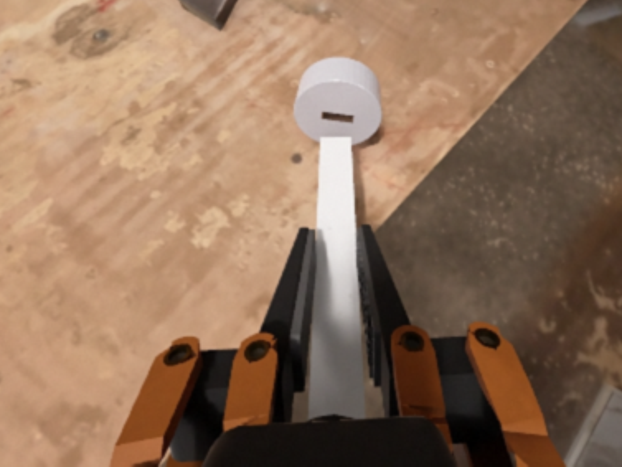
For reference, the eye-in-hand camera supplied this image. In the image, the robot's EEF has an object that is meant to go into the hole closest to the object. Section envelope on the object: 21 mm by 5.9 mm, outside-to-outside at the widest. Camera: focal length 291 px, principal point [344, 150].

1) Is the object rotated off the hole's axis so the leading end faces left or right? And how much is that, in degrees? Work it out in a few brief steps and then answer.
Leading end at [335, 140]
50 mm back along its center line: [336, 202]
If it were straight, that would be at [330, 202]
The difference has a component of 5.8 px right
At about 1.71 px/mm, that's 5.8 / 1.71 = 3.4 mm
Its tail end leans asin(3.4 / 50) = 4° that way, so its leading end points left
Answer: left, 4°
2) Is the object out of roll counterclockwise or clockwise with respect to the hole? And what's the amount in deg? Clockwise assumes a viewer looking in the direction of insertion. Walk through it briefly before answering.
Across its leading end, its midline runs from [320, 140] to [350, 139]
Matched to the hole, that would run from [320, 138] to [350, 141]
So it's rolled about 8° counterclockwise
Answer: counterclockwise, 8°
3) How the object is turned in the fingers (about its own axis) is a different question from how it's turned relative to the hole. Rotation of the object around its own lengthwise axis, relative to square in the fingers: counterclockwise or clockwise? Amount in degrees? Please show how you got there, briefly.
Across its leading end, its midline runs from [320, 140] to [350, 139]
Square in the fingers, that would run from [320, 140] to [350, 139]
So it's rolled about 0°
Answer: 0°
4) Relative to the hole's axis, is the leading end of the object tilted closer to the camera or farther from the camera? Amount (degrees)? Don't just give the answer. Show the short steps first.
If it were straight, the object would be seen about 47° from end-on
It's seen about 47° from end-on
Its tail end leans 47 - 47 = 0°
Answer: 0°
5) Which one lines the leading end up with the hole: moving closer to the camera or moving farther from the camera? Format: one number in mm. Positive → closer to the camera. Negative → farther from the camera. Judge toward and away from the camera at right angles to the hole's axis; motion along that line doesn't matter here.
-0.7
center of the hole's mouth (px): [337, 117]
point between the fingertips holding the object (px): [335, 248]
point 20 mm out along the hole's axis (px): [335, 136]
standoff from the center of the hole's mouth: 24.0 mm
